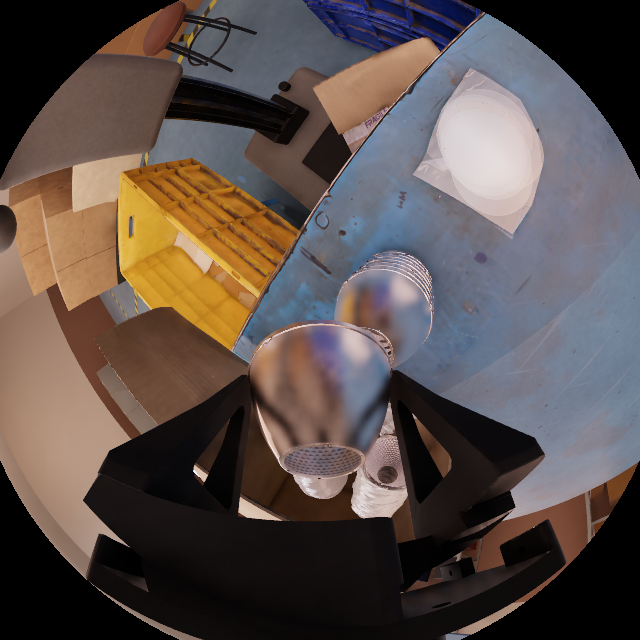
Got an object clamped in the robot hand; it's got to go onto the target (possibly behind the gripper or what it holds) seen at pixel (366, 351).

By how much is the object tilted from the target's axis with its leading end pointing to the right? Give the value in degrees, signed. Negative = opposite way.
-25

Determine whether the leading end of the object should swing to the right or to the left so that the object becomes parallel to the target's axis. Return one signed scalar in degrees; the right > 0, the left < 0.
25

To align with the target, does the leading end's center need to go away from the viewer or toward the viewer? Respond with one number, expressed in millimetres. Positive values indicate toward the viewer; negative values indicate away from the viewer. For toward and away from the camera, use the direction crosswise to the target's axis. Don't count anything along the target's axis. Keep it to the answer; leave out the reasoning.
7.5

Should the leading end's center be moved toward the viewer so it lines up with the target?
Yes

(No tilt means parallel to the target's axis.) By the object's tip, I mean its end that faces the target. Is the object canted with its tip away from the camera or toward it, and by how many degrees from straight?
Tip away from the camera, 10°

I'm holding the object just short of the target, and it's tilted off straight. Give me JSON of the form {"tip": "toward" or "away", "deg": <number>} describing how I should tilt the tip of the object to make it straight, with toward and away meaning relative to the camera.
{"tip": "toward", "deg": 10}
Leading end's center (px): [320, 381]
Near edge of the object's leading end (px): [344, 321]
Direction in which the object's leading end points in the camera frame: [-0.02, -0.51, 0.86]
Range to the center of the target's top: 13.5 cm
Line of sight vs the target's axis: 39°
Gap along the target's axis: 28.4 mm
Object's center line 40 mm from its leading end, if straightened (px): [277, 444]
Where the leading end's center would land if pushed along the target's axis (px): [340, 349]
